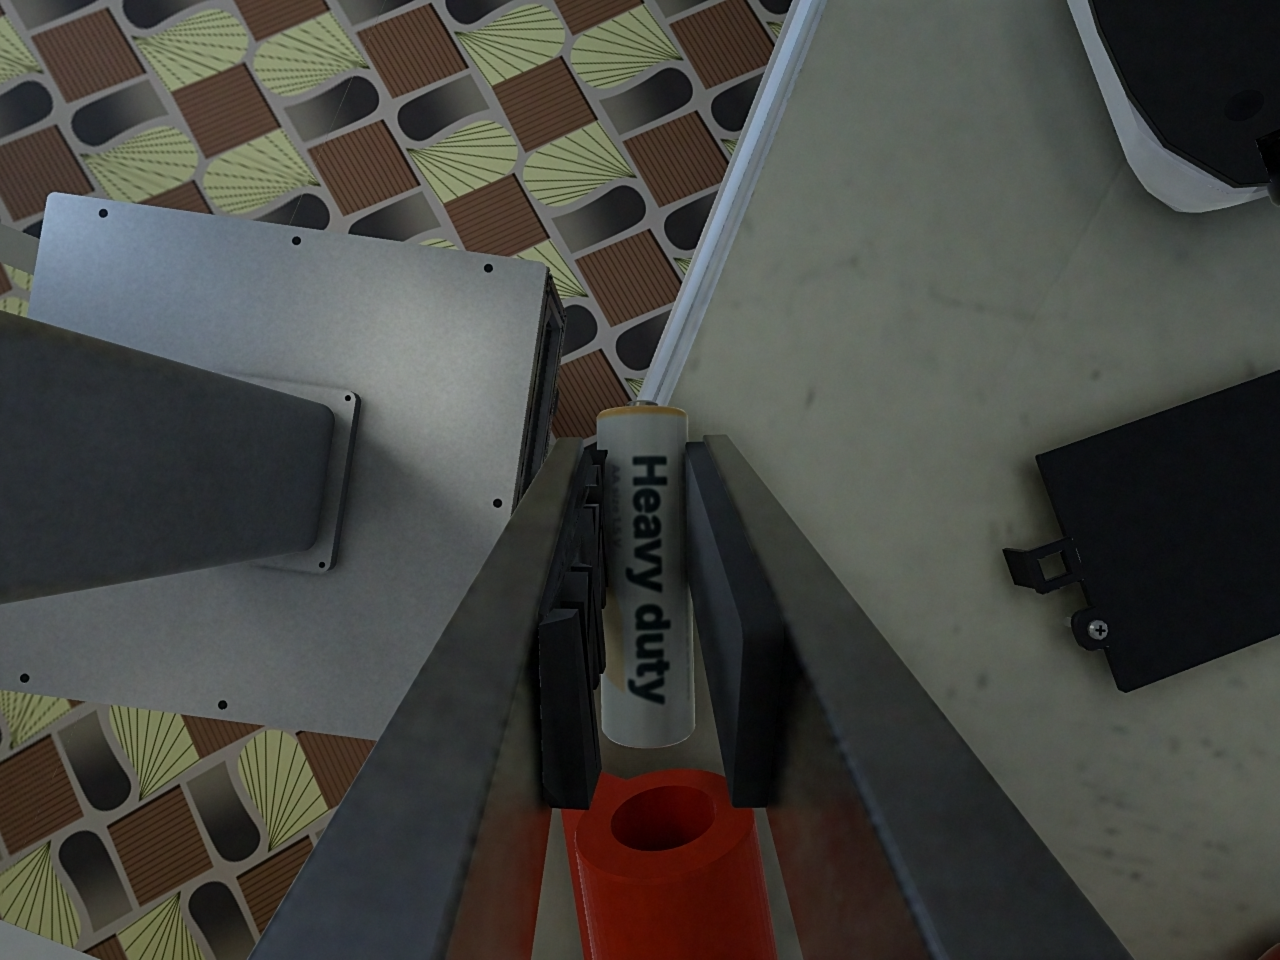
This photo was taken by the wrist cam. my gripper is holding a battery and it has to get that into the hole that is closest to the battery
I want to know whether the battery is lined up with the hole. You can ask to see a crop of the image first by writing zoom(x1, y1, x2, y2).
zoom(410, 260, 1110, 960)
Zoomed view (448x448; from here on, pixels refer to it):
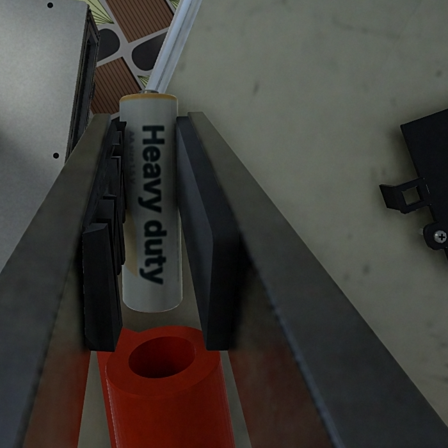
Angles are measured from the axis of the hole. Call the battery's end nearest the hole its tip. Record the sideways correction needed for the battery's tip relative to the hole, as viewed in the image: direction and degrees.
Right, 8°
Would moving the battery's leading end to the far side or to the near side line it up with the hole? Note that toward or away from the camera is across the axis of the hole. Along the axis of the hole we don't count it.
near side
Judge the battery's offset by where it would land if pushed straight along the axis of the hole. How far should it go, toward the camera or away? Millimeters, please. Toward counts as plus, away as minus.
+3 mm
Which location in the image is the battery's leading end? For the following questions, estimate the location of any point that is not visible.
(152, 301)
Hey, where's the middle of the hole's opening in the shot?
(162, 355)
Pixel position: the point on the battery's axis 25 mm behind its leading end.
(150, 195)
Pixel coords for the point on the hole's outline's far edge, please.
(159, 337)
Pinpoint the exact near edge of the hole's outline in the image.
(165, 377)
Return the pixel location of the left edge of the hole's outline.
(128, 361)
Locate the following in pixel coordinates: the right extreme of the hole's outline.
(195, 348)
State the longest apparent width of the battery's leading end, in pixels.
60 px
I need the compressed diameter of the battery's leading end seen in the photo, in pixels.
25 px
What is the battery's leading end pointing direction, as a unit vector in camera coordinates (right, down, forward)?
[0.02, 1.00, -0.05]
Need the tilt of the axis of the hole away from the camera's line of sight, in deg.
60°
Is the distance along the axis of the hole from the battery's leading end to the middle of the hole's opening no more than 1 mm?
no
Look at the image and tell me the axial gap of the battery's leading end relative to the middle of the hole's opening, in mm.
11 mm
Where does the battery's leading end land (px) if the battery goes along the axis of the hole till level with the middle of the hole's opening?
(160, 348)
